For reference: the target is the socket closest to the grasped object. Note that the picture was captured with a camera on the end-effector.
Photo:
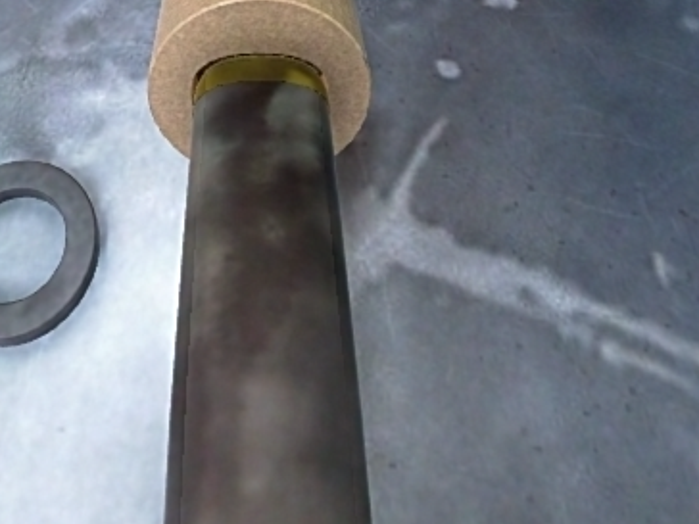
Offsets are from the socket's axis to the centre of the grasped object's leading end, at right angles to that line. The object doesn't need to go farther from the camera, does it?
Yes, it does.

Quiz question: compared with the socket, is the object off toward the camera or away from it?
Toward it
